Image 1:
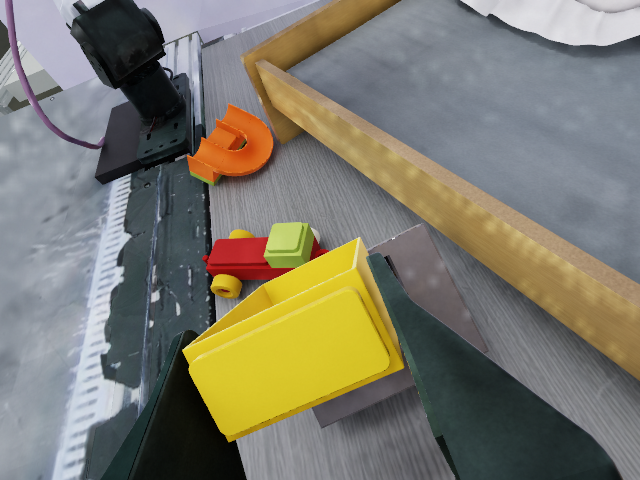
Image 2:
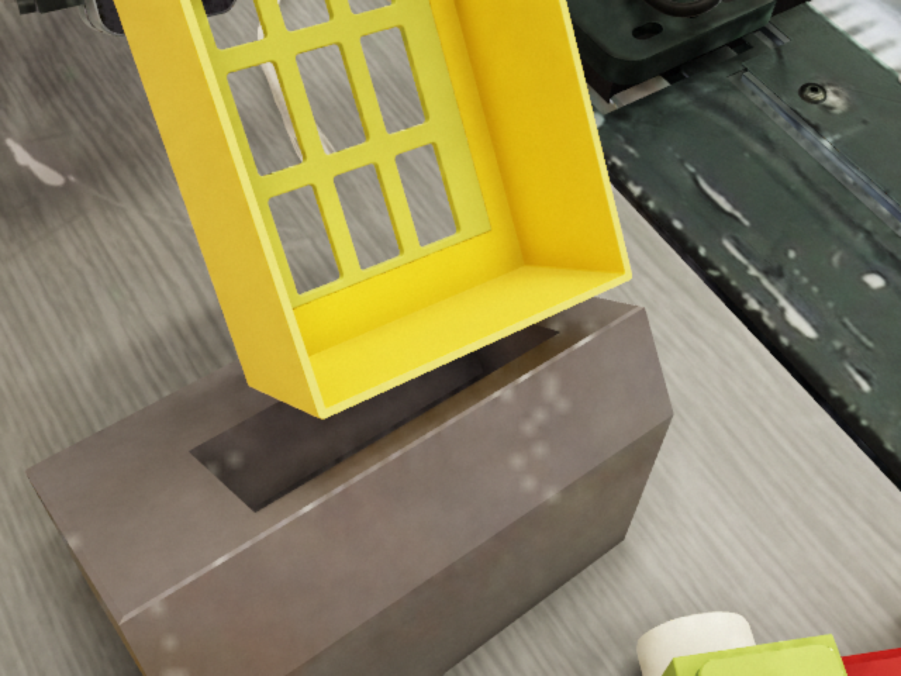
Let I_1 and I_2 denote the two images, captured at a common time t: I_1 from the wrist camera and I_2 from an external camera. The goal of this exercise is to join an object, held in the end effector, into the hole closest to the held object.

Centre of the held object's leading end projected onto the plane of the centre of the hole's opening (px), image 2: (460, 391)
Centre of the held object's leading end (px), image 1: (323, 288)
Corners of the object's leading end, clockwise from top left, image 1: (260, 285), (360, 236), (387, 291), (287, 337)
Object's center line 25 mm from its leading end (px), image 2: (400, 199)
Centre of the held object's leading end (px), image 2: (440, 333)
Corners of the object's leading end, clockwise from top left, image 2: (246, 389), (527, 269), (635, 277), (320, 421)
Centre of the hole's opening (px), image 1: (352, 308)
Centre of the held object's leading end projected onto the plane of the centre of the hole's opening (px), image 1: (324, 286)
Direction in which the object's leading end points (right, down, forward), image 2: [0.27, 0.93, 0.26]
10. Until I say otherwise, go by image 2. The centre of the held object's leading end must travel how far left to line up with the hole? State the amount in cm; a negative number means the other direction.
1.57
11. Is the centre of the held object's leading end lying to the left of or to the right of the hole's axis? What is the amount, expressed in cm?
1.57 cm right
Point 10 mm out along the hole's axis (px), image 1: (352, 311)
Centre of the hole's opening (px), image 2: (371, 392)
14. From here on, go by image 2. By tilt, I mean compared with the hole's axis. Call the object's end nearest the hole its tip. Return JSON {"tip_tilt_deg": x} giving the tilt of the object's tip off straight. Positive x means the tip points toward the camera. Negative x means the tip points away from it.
{"tip_tilt_deg": 6.1}
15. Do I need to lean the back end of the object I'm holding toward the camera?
Yes.
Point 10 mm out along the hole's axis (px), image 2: (354, 347)
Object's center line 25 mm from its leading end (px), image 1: (317, 299)
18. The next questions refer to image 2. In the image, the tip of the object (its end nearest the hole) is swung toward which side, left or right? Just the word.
left
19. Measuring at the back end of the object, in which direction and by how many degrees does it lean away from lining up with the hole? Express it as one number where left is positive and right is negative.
-3.4°
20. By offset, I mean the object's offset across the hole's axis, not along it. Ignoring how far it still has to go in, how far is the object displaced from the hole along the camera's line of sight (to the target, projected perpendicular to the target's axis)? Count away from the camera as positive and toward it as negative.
-14.4 mm
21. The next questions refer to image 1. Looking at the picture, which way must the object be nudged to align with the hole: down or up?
Down
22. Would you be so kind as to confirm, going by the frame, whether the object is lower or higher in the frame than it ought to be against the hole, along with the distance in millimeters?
Higher, 13.3 mm
